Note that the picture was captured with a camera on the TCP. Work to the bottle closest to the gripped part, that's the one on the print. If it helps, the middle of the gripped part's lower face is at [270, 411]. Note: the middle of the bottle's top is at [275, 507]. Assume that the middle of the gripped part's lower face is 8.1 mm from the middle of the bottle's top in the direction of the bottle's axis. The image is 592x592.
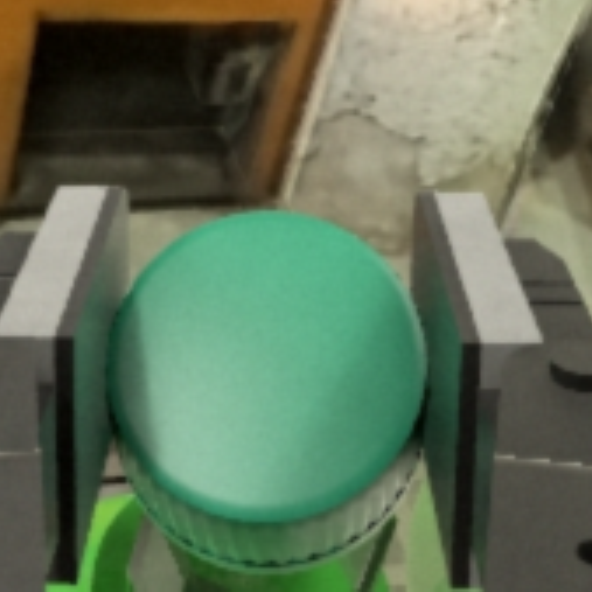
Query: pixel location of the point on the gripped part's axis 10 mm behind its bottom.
[268, 377]
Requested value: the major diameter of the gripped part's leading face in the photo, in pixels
310
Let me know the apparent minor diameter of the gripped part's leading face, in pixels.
305
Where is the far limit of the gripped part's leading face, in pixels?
[311, 271]
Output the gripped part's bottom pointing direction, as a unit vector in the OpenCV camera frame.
[0.01, 0.57, 0.82]
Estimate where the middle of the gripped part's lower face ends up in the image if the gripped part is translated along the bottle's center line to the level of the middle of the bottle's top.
[253, 462]
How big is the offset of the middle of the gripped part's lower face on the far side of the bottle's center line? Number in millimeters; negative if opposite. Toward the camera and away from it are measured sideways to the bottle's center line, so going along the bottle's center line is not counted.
4.4
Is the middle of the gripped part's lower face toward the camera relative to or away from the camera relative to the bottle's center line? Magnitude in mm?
4.4 mm away
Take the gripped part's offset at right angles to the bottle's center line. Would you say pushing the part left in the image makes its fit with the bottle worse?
Yes
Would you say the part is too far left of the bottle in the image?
Yes
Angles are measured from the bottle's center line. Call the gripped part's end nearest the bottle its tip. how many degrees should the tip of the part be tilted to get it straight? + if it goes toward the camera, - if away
+25°
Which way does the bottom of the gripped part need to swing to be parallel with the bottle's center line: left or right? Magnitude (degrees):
7 deg left
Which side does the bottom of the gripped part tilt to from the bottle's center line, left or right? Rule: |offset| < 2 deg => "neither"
right
